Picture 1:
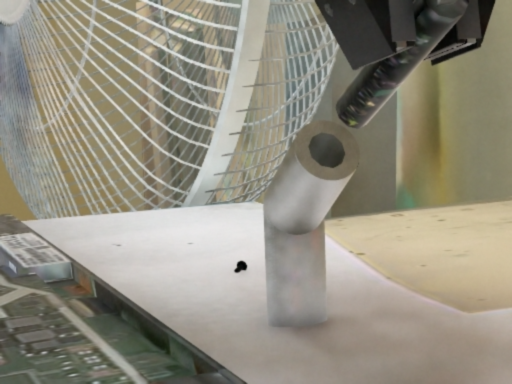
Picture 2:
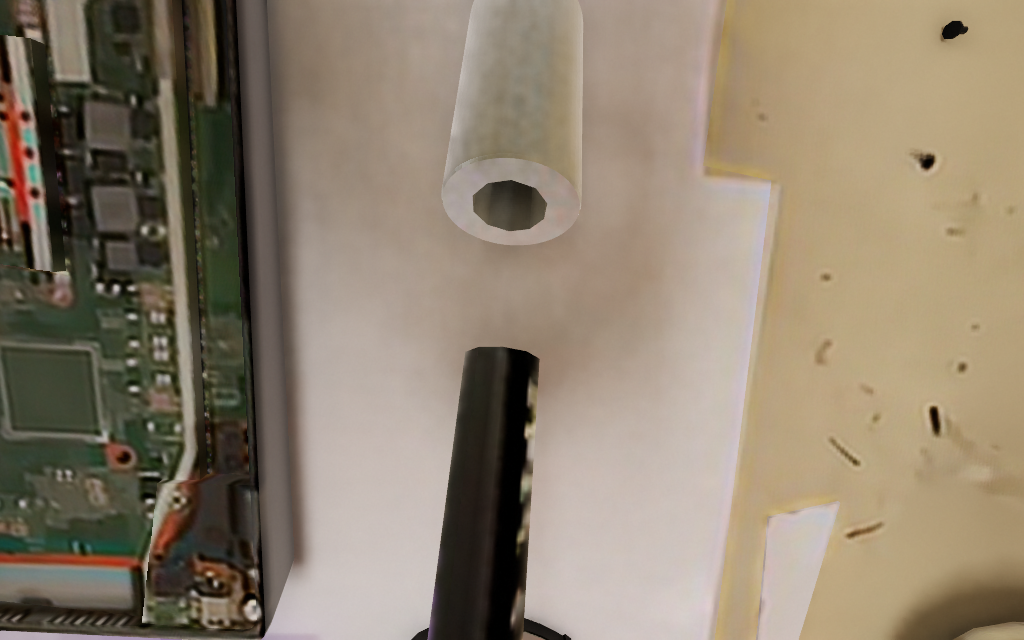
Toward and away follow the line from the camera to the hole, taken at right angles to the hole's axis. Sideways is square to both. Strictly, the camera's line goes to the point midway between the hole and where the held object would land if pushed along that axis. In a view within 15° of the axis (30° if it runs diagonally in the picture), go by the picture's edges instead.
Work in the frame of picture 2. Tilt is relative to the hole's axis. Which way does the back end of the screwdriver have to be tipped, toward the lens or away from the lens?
Toward the lens
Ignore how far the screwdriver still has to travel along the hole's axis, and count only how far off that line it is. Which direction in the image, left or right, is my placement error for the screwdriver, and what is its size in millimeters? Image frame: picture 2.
Right, 0.7 mm
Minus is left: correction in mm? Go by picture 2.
-0.7 mm
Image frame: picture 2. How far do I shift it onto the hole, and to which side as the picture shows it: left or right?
0.7 mm to the left
